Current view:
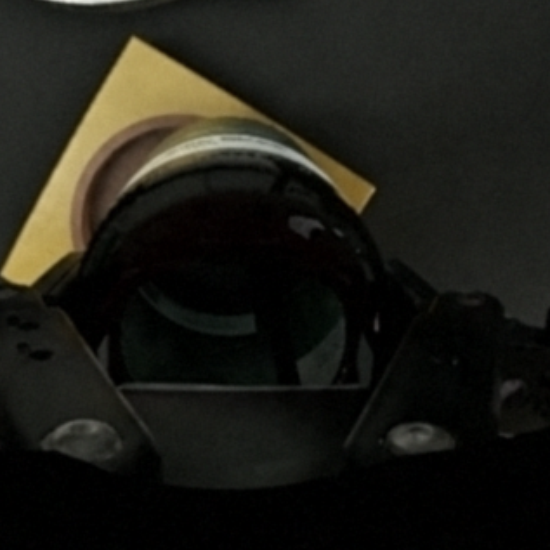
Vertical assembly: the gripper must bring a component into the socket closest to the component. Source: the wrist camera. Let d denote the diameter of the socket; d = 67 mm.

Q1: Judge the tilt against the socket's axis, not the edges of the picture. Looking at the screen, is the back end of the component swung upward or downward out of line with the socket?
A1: downward
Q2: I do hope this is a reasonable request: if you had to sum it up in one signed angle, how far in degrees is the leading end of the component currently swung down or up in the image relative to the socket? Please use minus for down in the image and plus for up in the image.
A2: +5°
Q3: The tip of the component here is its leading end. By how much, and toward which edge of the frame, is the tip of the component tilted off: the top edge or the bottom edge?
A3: 5° toward the top edge
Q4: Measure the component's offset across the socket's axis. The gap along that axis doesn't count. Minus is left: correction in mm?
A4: -16.8 mm
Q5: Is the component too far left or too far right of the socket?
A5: right
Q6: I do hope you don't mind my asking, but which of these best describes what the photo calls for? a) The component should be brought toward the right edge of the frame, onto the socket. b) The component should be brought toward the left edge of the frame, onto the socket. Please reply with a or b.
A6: b
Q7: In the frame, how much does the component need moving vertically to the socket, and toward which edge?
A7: 5.2 mm, toward the bottom edge
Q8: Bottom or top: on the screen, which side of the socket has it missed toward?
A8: top
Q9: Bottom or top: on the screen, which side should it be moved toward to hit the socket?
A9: bottom
